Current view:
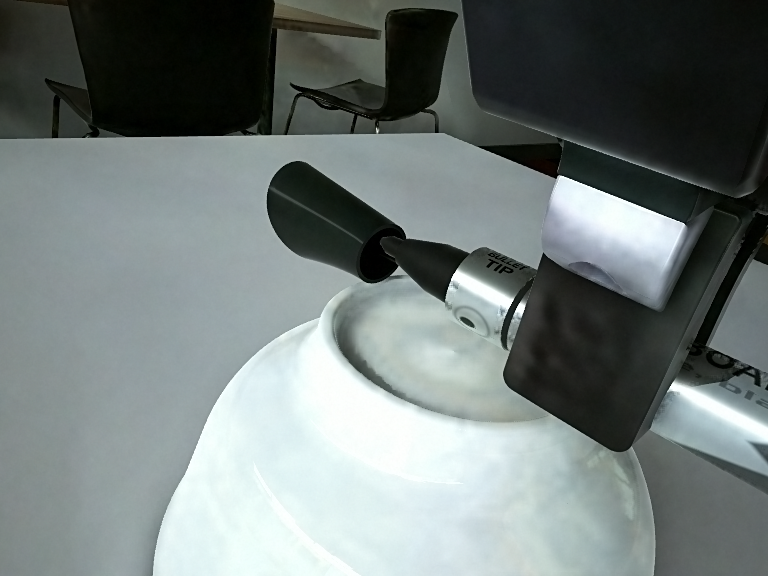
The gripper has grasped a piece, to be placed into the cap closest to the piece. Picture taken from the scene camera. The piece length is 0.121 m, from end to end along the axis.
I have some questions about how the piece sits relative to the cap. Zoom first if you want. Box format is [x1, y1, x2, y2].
[280, 50, 530, 300]
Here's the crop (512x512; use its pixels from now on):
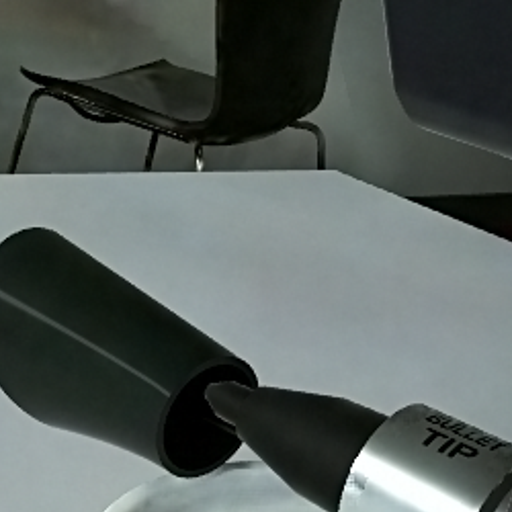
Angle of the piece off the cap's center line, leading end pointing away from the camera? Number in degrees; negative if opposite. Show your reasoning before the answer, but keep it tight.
If it were straight, the piece would be seen about 49° from end-on
It's seen about 53° from end-on
Its tail end leans 53 - 49 = 4° further from the camera, so its leading end points nearer to the camera
So: -4
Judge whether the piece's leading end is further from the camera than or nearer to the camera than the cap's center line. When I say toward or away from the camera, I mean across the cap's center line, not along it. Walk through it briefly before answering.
Leading end at [207, 389], cap at [209, 418]
Gap along the axis ≈ 7.0 mm
Pushed straight in, it lands at [166, 363]
Its miss has a component of 65.8 px nearer to the camera
Scale that way ≈ 6.0 px/mm
Offset = 65.8 / 6.0 = 11.0 mm
So: Nearer
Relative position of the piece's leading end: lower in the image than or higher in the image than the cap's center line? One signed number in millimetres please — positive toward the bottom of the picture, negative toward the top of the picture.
-2.5
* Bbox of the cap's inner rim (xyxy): [163, 364, 253, 470]
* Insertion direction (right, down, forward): [-0.64, -0.45, 0.62]
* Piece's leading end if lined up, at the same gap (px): [249, 444]
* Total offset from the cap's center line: 11.3 mm
